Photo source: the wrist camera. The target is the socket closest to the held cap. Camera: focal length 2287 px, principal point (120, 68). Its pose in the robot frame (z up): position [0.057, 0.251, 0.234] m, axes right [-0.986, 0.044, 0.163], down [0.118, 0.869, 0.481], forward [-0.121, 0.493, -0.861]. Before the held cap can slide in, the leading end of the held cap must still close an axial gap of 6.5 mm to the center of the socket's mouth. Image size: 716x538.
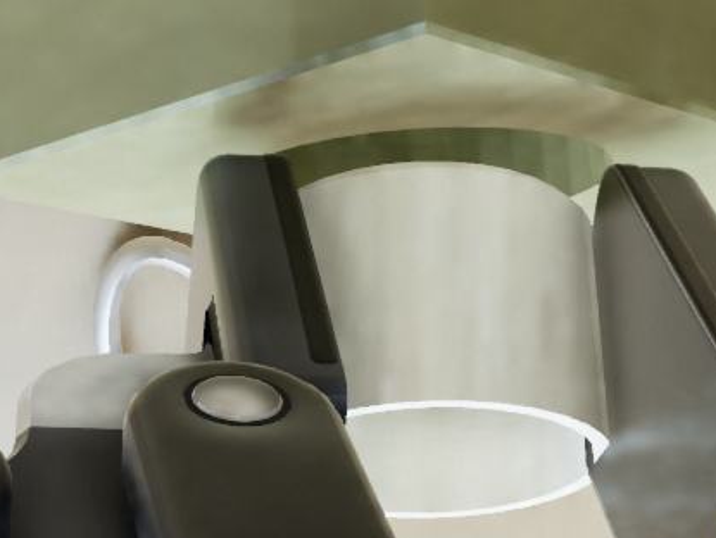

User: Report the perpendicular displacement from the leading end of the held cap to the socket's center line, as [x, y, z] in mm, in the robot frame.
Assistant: [-2.3, 7.6, -6.8]

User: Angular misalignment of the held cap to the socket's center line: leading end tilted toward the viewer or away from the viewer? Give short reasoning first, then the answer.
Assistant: If it were straight, the held cap would be seen about 77° from end-on
It's seen about 66° from end-on
Its rear end leans 77 - 66 = 11° toward the viewer, so its leading end points away from the viewer
=> away

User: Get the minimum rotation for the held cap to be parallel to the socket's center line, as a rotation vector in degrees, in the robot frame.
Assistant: [-11, -2, 3]

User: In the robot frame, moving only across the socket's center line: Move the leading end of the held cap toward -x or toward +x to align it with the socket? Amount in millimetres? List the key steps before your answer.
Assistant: Move to the right ≈ 0.0 mm, along [-0.97, -0.08, 0.23]
Move away from the viewer ≈ 10.4 mm, along [-0.22, 0.73, -0.65]
x: 0.0 × -0.97 + 10.4 × -0.22 = -2.3 mm
=> -x, 2.3 mm

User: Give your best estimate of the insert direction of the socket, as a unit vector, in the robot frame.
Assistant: [-0.11, -0.68, -0.72]

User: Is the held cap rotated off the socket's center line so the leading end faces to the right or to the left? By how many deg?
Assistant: right, 1°

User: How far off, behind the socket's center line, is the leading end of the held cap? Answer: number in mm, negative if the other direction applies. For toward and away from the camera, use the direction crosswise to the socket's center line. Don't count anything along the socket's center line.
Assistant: -10.4
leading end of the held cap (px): (418, 230)
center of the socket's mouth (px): (414, 180)
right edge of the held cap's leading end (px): (591, 221)
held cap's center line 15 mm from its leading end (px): (428, 416)
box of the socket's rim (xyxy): [220, 126, 613, 226]
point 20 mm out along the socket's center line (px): (433, 425)
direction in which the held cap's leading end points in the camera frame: [0.01, -0.88, 0.48]
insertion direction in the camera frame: [-0.04, -0.95, 0.30]
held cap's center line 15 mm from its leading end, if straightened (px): (433, 426)
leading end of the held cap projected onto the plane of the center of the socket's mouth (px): (412, 147)
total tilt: 11°
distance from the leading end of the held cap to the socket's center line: 10.4 mm
